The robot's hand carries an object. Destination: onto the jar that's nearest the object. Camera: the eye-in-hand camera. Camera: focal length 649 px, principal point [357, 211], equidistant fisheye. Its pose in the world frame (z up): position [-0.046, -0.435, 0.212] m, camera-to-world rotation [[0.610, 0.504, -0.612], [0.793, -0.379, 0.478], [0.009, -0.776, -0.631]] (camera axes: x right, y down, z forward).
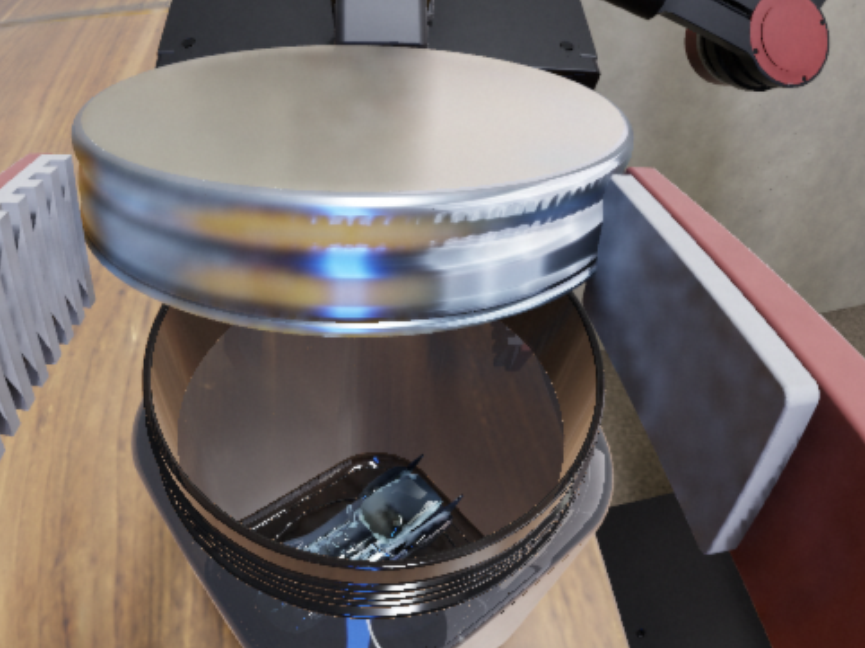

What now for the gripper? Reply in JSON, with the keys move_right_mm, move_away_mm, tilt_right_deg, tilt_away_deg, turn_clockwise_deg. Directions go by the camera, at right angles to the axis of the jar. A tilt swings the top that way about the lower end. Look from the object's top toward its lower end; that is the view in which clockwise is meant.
{"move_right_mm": 3.7, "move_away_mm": -14.6, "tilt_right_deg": 0, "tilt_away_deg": -15, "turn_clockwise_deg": 0}
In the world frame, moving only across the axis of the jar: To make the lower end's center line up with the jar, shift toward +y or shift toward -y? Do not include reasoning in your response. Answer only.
-y
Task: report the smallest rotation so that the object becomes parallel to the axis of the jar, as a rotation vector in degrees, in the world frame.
[9, 12, 0]
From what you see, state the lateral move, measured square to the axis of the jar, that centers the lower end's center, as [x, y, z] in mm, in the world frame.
[13.7, -6.3, 0.0]
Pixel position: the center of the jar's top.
[375, 344]
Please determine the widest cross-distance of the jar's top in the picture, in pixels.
466 px
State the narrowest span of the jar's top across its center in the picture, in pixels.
369 px
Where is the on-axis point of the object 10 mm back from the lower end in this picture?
[356, 126]
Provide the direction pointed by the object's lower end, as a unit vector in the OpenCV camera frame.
[-0.01, 0.91, 0.41]
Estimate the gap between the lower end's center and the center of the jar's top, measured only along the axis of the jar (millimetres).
20.4 mm
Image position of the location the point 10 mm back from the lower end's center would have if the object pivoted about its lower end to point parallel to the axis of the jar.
[356, 134]
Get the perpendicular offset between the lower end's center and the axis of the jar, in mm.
15.1 mm
